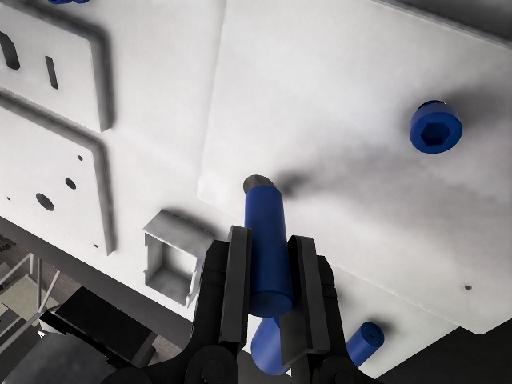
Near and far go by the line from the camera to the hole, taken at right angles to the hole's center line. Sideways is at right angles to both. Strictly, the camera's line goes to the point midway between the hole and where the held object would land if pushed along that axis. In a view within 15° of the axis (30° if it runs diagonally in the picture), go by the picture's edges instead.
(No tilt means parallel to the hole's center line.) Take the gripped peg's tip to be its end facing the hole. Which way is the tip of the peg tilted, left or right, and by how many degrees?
Left, 22 degrees

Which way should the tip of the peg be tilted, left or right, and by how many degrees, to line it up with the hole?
Right, 22 degrees

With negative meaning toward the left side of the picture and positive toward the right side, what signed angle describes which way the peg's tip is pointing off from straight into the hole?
-22°

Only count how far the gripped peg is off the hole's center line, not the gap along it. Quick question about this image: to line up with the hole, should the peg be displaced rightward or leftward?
It should be displaced leftward.

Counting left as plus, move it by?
3 mm

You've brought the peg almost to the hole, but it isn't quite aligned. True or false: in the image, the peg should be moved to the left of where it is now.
True

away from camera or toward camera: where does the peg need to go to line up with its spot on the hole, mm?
away from camera, 4 mm

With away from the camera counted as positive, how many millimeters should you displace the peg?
4 mm
